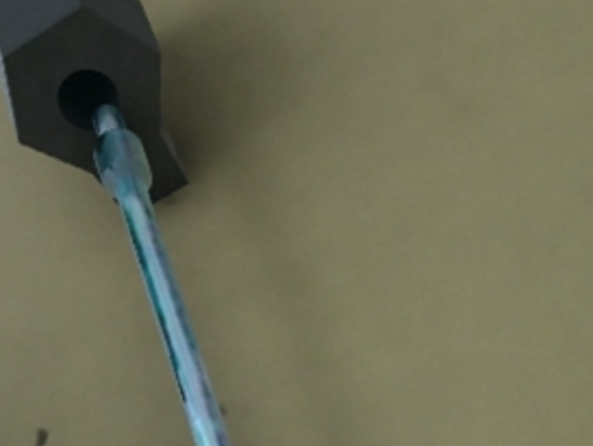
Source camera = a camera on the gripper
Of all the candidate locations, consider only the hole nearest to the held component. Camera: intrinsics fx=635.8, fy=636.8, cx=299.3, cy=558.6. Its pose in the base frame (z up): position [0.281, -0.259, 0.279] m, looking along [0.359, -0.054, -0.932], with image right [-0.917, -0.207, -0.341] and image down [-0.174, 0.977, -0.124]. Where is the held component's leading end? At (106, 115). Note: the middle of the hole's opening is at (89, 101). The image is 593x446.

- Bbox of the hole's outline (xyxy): [57, 69, 119, 129]
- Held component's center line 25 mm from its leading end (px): (136, 206)
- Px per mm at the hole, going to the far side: 4.8
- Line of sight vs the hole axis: 38°
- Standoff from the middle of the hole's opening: 0.12 cm
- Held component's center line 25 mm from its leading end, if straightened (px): (138, 204)
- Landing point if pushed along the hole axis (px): (105, 111)
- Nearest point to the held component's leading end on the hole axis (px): (90, 105)
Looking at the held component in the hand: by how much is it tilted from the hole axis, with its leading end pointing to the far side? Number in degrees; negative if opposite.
-1
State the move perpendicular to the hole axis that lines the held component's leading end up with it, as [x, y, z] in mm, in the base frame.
[1.0, 0.7, 3.8]
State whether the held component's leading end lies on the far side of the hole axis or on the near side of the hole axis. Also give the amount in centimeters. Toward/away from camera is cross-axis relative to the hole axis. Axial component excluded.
0.32 cm to the far side
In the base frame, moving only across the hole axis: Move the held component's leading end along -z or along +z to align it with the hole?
+z
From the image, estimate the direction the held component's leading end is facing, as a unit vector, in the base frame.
[0.54, -0.84, 0.00]
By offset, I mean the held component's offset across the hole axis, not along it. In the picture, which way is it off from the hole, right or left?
right
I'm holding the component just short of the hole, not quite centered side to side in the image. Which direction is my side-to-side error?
Rightward.
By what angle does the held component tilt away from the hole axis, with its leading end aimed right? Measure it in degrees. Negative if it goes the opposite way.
2
